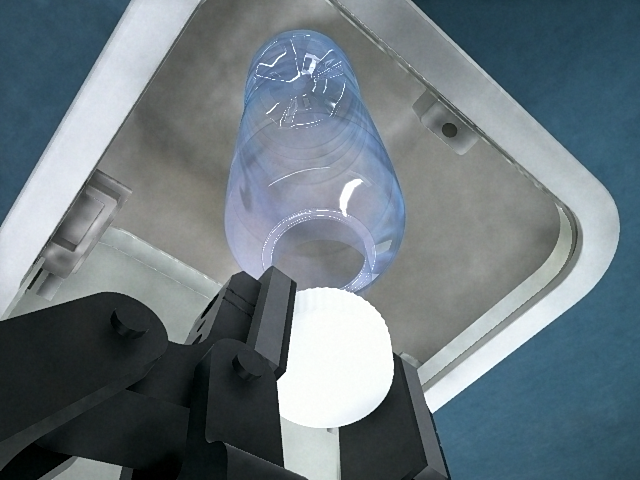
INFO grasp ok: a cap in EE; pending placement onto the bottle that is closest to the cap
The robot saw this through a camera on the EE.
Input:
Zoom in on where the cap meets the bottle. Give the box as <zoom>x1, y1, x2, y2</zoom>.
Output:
<zoom>150, 120, 480, 450</zoom>
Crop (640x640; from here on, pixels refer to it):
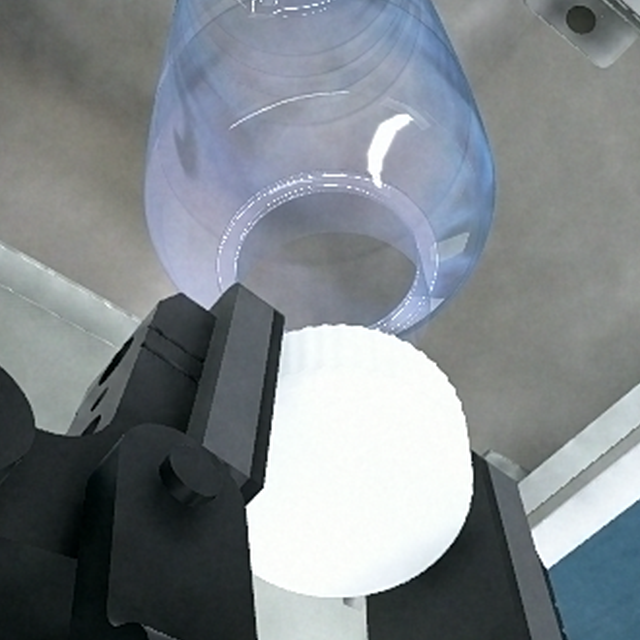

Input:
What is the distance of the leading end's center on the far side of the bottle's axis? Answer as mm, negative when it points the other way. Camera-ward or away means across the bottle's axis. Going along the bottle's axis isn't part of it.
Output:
8.3

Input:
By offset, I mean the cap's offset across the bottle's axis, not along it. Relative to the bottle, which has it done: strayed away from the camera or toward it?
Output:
away

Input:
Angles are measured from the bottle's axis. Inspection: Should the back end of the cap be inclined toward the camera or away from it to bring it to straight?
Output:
The back end should be inclined 11° away from the camera.

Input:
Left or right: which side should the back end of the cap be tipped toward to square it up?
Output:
Right

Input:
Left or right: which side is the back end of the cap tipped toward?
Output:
Left
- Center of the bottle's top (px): [328, 270]
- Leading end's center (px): [336, 438]
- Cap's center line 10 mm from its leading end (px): [336, 488]
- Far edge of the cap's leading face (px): [346, 543]
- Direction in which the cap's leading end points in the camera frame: [0.01, -0.38, 0.93]
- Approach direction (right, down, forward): [-0.06, -0.54, 0.84]
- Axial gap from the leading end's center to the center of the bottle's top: 23.9 mm
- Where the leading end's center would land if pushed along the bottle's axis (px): [324, 319]
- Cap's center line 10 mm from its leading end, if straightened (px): [342, 500]
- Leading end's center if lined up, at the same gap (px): [341, 386]
